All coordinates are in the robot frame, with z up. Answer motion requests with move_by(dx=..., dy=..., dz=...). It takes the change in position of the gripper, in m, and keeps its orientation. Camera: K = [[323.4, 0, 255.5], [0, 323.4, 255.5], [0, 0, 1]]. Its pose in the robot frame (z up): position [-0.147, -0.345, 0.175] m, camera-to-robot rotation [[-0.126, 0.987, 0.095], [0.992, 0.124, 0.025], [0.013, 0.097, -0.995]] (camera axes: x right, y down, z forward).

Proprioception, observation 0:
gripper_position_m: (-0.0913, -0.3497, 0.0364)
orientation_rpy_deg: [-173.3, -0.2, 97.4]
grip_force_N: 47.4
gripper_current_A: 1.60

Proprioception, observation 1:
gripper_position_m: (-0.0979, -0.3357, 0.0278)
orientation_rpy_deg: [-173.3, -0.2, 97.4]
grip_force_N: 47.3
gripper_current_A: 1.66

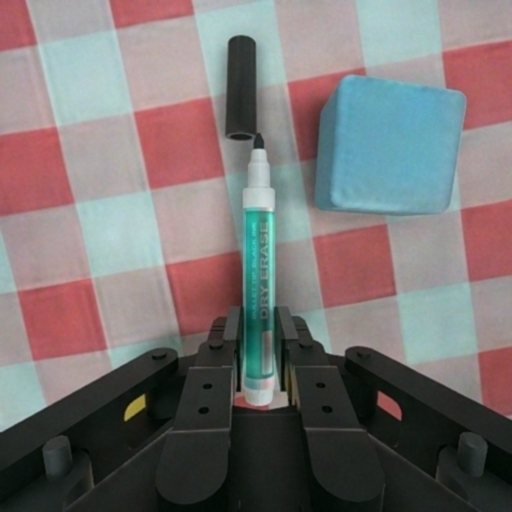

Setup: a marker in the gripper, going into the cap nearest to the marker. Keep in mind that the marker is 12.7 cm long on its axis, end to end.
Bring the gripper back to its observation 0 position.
move_by(dx=0.0066, dy=-0.0140, dz=0.0086)
